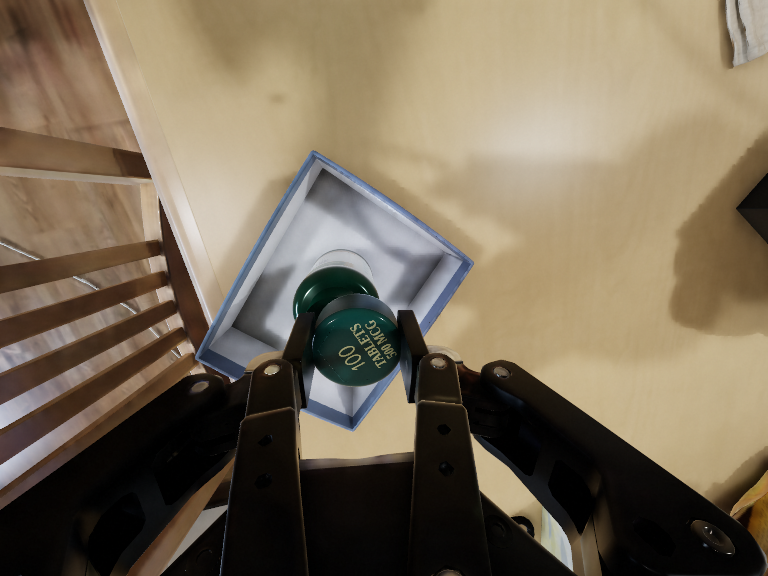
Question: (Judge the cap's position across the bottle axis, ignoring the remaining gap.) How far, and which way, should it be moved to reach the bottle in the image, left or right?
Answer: 11.0 mm left

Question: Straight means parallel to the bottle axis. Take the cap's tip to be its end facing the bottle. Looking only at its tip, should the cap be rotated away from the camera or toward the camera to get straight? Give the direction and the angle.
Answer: Away from the camera, 7°
